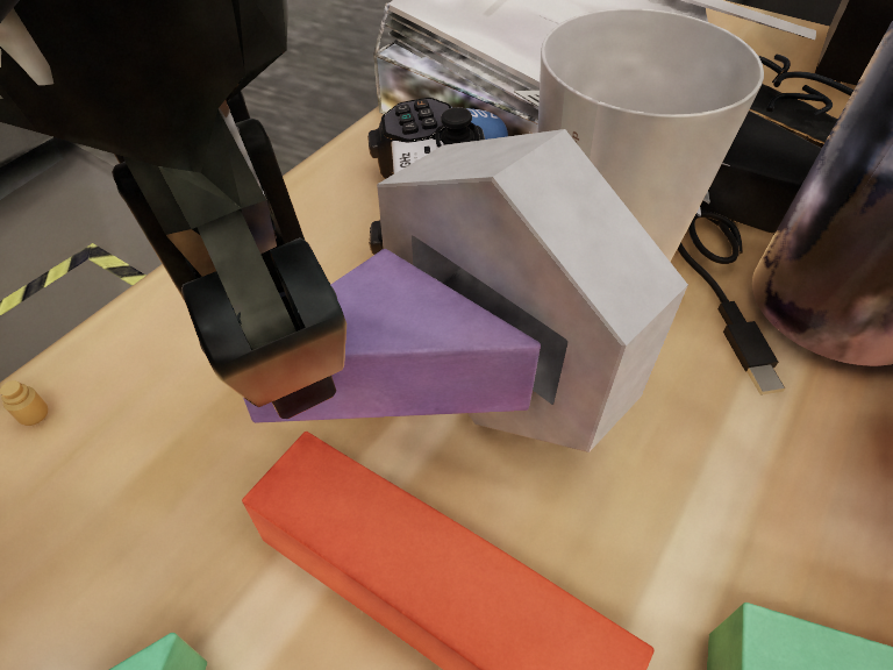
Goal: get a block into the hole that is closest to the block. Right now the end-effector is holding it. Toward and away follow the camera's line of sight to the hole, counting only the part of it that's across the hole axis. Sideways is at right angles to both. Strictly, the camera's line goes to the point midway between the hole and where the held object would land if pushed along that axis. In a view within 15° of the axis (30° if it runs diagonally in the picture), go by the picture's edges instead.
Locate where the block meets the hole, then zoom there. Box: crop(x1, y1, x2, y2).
crop(150, 80, 650, 580)
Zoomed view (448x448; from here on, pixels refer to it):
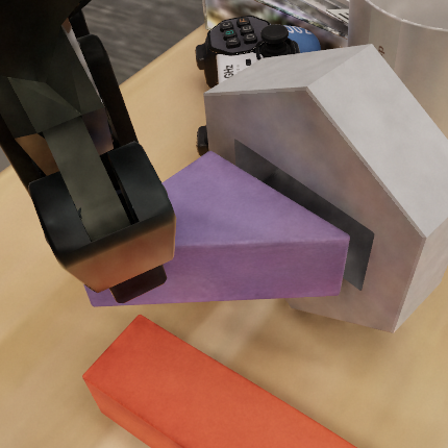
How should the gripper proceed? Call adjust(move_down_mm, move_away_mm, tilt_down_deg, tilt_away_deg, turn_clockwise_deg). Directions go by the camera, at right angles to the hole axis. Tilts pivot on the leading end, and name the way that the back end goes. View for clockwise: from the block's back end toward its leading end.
adjust(3.8, -5.0, -2, 3, 1)
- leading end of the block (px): x=275, y=220
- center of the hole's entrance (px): x=297, y=214
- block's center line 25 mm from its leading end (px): x=235, y=254
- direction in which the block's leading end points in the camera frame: [0.65, -0.56, 0.51]
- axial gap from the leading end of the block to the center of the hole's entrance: 7.7 mm
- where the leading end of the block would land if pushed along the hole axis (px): x=287, y=211
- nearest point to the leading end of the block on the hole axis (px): x=285, y=223
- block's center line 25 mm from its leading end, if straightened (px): x=233, y=253
